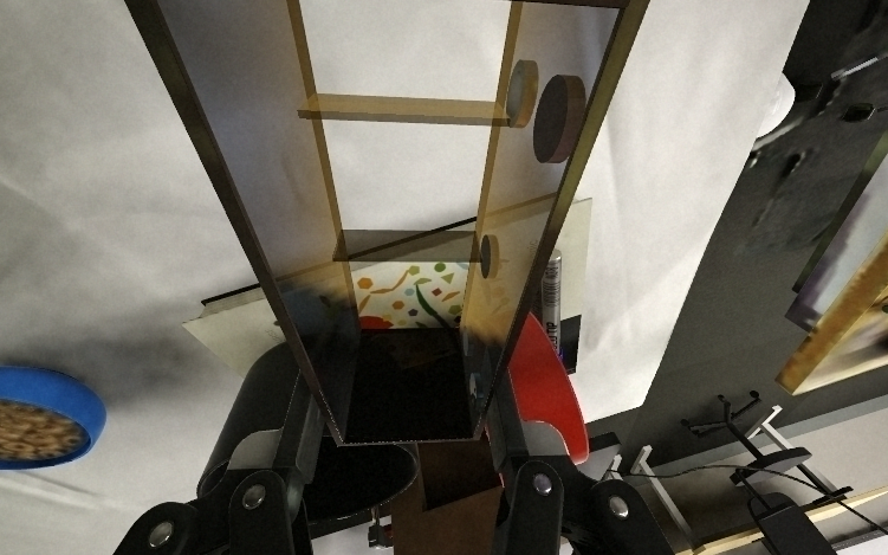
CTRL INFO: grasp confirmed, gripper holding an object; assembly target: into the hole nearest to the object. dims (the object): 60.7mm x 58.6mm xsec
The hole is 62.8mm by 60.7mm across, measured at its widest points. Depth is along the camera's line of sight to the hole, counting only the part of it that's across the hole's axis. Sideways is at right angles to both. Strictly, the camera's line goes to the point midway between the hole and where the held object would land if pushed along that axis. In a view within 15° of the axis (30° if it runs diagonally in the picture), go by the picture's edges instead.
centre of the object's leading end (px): [410, 379]
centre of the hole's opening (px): [453, 453]
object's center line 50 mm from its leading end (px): [409, 314]
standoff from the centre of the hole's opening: 131.6 mm
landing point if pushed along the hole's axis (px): [457, 471]
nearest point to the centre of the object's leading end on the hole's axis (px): [406, 358]
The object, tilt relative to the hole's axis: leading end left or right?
left
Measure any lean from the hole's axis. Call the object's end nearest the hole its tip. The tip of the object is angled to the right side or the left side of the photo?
It is angled to the left side.
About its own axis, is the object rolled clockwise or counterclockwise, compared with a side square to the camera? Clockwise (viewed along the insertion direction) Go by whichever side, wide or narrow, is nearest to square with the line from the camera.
clockwise
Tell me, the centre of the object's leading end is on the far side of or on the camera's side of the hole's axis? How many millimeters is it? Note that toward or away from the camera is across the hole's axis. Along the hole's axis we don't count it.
camera's side, 12.6 mm
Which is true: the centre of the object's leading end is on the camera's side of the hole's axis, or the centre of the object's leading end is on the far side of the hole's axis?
camera's side
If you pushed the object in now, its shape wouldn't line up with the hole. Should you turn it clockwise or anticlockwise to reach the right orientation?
Turn it anticlockwise.
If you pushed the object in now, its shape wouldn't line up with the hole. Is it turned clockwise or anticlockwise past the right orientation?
It's turned clockwise past it.
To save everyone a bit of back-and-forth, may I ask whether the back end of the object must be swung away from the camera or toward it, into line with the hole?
Away
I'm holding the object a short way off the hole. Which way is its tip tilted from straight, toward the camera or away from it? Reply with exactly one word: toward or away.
away
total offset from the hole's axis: 13.0 mm
